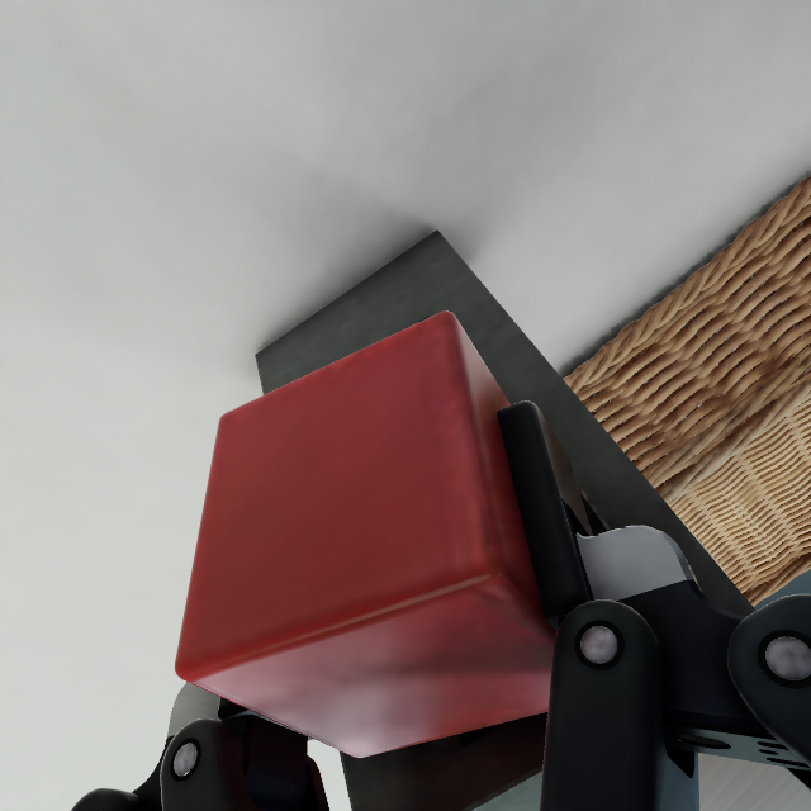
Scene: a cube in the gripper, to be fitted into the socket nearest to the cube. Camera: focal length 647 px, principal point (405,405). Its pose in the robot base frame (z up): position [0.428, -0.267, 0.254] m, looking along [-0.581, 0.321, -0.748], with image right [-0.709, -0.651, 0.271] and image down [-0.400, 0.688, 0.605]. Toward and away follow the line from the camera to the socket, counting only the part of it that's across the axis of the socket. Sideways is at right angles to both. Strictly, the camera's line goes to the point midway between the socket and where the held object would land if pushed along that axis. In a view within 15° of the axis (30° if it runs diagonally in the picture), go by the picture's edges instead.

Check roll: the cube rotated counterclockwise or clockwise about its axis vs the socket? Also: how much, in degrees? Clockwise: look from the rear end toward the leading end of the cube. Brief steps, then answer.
Across its leading end, its midline runs from (354,633) to (576,562)
Matched to the socket, that would run from (358,661) to (564,536)
So it's rolled about 15° clockwise
Answer: clockwise, 15°
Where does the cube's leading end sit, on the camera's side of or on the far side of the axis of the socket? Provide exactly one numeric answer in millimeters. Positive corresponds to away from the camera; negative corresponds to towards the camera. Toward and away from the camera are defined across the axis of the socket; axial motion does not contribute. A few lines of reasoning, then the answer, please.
Leading end at (459,600), socket at (500,581)
Gap along the axis ≈ 6.8 mm
Pushed straight in, it lands at (473,613)
Its miss has a component of 2.0 px towards the camera
Scale that way ≈ 4.21 px/mm
Offset = 2.0 / 4.21 = 0.5 mm
Answer: -0.5
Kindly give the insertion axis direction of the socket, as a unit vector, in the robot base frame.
[-0.95, 0.31, 0.00]
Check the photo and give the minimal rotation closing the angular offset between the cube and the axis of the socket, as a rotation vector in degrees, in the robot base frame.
[0, 0, 0]
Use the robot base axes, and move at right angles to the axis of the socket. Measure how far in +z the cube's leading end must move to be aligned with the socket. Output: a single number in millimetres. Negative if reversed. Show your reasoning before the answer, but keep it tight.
Move right ≈ 8.6 mm, along [-0.29, -0.90, -0.32]
Move away from the camera ≈ 0.5 mm, along [0.10, 0.30, -0.95]
z: 8.6 × -0.32 + 0.5 × -0.95 = -3.2 mm
Answer: -3.2
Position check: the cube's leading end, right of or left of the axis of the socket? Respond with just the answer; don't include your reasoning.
left
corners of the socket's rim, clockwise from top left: (371,551), (547,440), (678,623), (439,760)
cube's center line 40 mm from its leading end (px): (354,501)
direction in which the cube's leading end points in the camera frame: [0.47, 0.59, 0.65]
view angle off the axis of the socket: 33°
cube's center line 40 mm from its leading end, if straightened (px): (354,501)
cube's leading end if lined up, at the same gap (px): (487,567)
